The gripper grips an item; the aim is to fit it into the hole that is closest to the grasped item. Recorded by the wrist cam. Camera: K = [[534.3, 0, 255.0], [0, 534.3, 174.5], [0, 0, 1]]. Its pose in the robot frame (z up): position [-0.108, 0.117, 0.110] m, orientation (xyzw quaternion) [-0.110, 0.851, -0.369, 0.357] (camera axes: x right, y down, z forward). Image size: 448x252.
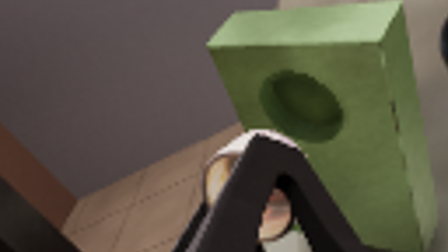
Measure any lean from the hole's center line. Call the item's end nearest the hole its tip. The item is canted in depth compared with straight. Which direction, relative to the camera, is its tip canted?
Away from the camera
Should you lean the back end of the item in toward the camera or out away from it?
away
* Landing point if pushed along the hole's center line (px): [314, 101]
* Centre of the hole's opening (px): [300, 108]
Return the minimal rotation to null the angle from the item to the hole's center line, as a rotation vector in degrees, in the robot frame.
[-14, 0, -10]
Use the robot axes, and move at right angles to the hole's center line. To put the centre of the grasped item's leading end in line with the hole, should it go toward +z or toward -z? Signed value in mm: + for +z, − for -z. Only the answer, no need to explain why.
-2
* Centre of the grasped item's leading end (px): [270, 171]
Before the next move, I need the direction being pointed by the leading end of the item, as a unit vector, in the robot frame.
[0.16, -0.96, -0.25]
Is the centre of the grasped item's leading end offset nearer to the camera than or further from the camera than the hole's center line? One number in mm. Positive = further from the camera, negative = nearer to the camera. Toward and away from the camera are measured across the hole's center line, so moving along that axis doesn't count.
-7
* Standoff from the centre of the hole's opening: 33 mm
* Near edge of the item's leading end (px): [292, 140]
